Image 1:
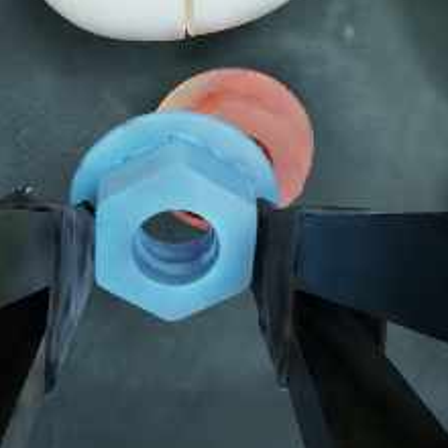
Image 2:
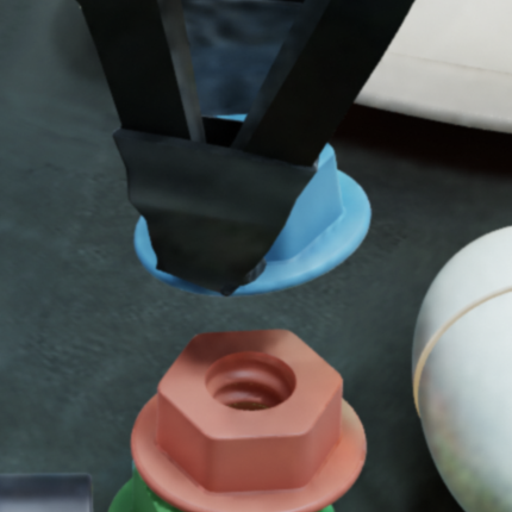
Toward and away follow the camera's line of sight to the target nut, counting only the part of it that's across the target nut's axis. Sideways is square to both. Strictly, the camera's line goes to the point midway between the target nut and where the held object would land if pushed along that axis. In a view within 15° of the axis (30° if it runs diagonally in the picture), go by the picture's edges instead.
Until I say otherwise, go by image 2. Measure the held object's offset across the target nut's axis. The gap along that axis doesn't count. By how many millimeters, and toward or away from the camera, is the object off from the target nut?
13.5 mm away from the camera.

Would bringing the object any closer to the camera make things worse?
No

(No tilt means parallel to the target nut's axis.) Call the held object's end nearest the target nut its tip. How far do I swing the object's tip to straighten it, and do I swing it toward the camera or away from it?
5°, away from the camera

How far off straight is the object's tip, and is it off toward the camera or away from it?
5°, toward the camera

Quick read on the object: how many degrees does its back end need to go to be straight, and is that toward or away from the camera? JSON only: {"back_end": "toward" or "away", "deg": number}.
{"back_end": "toward", "deg": 5}

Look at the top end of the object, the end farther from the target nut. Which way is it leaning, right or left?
Left

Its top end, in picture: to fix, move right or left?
right
